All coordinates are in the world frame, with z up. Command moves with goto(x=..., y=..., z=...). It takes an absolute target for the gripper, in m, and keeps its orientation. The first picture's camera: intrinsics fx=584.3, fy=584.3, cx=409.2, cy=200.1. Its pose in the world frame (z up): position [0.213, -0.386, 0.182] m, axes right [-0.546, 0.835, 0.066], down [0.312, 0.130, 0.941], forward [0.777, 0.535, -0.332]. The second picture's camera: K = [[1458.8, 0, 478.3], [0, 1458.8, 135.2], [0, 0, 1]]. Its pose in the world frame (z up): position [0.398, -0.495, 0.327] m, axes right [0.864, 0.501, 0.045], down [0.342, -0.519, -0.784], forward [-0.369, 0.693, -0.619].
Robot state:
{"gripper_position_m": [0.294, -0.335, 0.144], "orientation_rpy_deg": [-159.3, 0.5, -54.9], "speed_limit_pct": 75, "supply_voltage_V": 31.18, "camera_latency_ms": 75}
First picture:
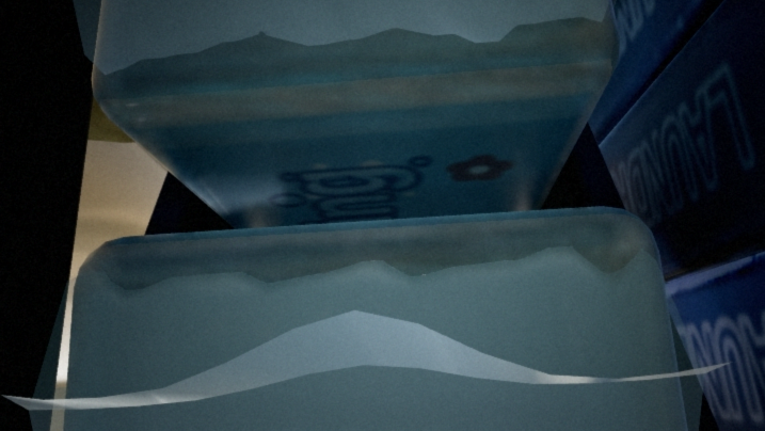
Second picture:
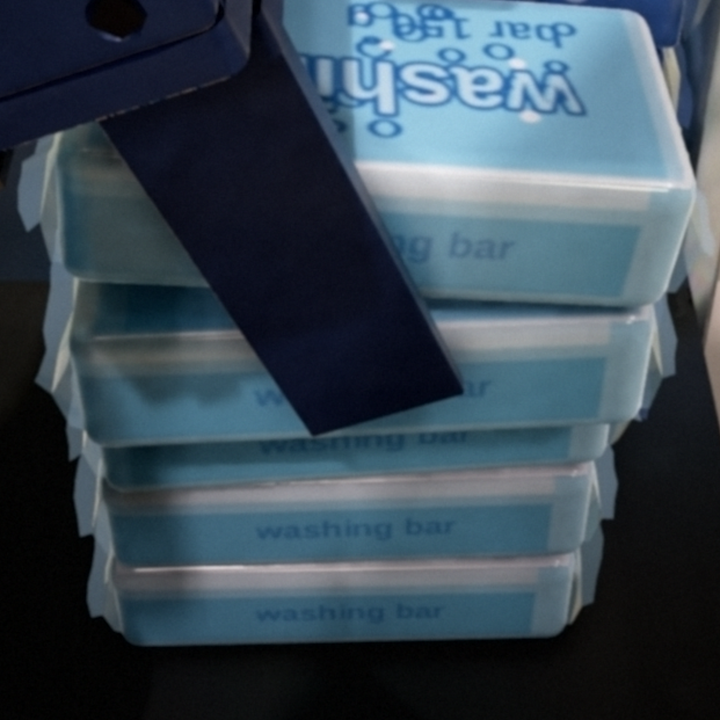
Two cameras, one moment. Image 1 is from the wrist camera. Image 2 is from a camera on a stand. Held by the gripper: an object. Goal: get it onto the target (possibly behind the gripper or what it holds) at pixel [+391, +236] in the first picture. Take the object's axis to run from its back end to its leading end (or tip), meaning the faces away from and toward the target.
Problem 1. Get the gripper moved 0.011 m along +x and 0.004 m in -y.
goto(x=0.305, y=-0.339, z=0.144)
